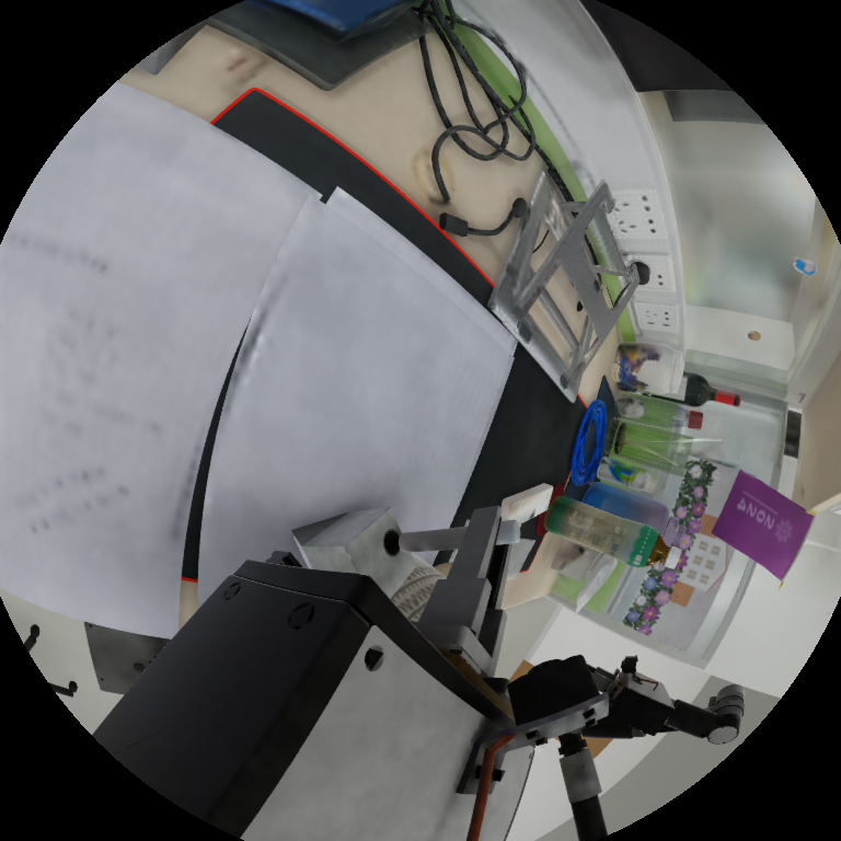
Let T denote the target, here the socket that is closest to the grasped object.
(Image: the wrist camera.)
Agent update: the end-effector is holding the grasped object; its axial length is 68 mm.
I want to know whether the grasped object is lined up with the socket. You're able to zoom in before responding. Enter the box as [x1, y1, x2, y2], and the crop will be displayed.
[350, 470, 460, 580]
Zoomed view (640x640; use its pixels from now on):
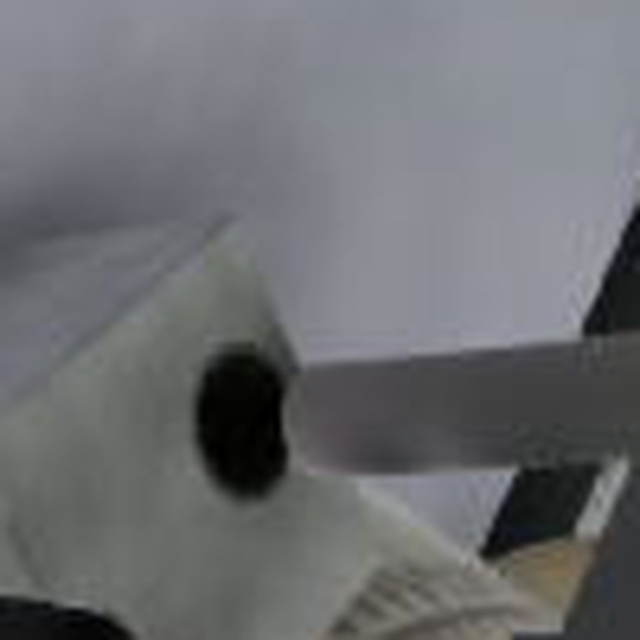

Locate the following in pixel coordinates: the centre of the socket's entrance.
(245, 423)

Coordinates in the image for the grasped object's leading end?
(310, 421)

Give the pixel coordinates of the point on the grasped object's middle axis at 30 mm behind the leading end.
(580, 401)

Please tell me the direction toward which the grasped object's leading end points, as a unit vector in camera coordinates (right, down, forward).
[-0.84, 0.26, 0.47]

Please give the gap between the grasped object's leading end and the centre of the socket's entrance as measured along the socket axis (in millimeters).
5 mm

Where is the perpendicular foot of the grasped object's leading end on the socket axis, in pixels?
(287, 420)

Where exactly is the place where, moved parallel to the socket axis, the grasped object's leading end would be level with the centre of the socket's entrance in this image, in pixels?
(269, 424)

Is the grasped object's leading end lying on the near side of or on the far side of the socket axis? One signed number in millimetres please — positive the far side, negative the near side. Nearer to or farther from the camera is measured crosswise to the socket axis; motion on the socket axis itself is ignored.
4

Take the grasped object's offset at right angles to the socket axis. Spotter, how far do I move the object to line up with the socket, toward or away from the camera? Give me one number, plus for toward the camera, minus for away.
+4 mm

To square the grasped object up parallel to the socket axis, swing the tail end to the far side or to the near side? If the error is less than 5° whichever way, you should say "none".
none

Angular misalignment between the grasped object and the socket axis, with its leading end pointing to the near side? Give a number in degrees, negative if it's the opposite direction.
1.2
